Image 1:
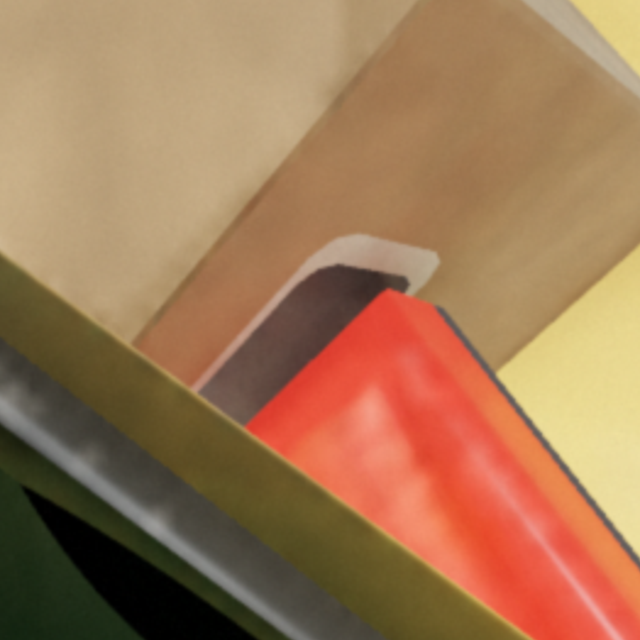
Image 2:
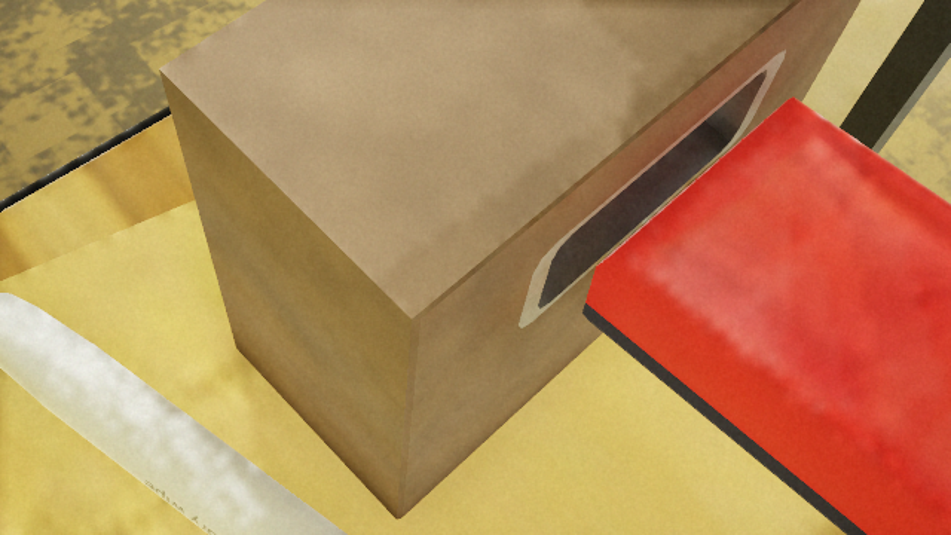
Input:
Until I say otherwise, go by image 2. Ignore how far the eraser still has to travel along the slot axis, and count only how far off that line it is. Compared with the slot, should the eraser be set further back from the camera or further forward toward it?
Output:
Further forward
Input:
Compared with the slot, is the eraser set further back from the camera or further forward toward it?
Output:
Further back
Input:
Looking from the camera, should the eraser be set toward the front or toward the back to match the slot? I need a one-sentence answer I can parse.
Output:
It should be set toward the front.
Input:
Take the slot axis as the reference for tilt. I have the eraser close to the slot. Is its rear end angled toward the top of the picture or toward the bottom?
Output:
Top
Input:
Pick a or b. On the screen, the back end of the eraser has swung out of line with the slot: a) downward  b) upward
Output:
b
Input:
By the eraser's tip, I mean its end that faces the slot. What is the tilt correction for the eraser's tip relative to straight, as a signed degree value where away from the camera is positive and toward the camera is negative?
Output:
-2.7°
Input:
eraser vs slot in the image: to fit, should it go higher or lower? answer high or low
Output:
low
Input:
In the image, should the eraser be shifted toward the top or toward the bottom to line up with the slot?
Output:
Toward the bottom
